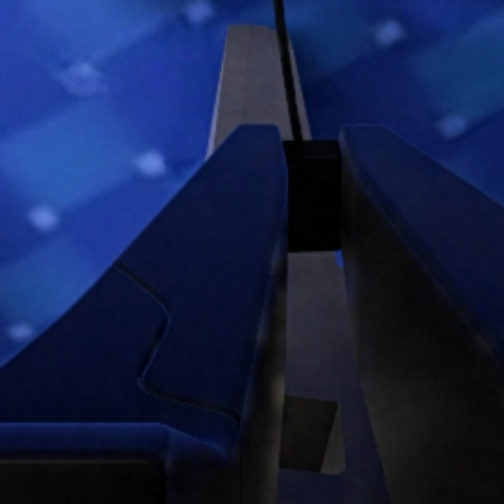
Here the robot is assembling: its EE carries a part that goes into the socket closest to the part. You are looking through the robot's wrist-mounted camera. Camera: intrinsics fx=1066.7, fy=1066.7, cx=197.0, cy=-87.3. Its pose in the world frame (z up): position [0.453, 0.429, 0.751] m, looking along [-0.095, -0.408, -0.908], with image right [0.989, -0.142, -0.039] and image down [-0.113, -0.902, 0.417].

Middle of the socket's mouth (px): [278, 430]
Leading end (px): [308, 244]
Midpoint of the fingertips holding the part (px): [297, 175]
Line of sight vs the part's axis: 53°
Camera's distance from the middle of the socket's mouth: 11.7 cm
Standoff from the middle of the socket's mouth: 16.0 mm
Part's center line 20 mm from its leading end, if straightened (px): [346, 77]
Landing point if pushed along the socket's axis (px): [281, 360]
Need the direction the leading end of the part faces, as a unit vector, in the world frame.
[-0.12, -0.99, 0.09]
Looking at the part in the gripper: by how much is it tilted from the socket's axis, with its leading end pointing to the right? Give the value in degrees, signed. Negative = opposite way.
10
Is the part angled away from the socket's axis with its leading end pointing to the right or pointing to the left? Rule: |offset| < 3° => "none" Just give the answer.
Right
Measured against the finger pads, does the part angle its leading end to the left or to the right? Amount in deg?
0°
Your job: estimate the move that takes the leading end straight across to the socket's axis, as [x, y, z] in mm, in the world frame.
[-0.6, 0.2, 8.7]
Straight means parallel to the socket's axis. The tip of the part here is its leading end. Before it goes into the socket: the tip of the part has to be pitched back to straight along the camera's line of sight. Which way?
Away from the lens
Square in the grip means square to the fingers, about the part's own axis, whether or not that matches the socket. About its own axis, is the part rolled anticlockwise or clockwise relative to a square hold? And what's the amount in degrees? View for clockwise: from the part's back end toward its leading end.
Anticlockwise, 2°
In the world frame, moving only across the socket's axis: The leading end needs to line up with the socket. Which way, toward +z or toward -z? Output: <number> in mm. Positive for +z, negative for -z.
8.7
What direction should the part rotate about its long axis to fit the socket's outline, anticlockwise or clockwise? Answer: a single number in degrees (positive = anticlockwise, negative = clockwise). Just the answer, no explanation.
-2
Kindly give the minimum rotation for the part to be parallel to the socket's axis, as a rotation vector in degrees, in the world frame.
[5, -1, -9]
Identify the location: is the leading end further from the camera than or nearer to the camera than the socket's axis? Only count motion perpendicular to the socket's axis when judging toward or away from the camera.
Further
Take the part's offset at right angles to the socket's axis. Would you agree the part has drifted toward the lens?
No
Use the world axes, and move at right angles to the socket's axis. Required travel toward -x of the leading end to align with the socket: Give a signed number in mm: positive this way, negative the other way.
0.6
